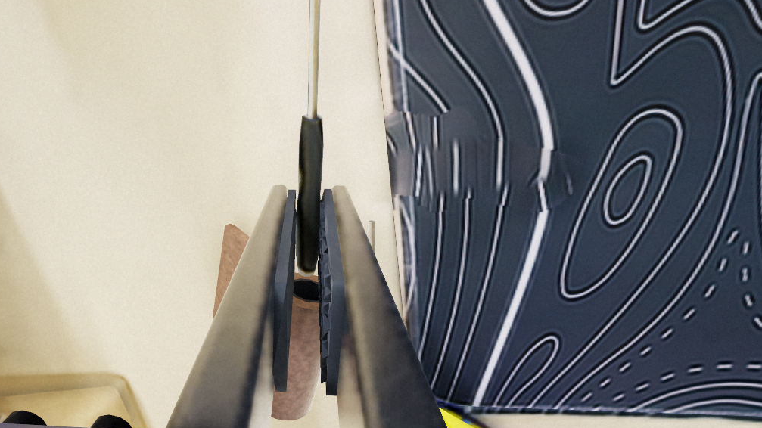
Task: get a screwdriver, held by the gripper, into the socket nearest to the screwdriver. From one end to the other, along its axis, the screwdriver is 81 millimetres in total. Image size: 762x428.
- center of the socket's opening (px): (308, 290)
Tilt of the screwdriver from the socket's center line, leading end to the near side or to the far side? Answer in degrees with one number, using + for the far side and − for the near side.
14
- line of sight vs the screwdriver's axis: 49 degrees
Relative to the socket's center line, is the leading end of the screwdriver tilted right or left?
right
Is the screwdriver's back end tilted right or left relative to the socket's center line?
left
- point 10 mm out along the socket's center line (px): (315, 261)
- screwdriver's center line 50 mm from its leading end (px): (312, 102)
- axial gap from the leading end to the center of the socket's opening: 6 mm
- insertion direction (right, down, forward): [-0.18, 0.89, 0.42]
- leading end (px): (306, 271)
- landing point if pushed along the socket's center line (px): (302, 288)
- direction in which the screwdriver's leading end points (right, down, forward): [0.01, 0.79, 0.61]
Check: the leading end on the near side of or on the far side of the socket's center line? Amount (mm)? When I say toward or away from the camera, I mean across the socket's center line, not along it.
0 mm
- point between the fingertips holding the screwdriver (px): (308, 229)
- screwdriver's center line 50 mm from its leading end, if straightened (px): (348, 95)
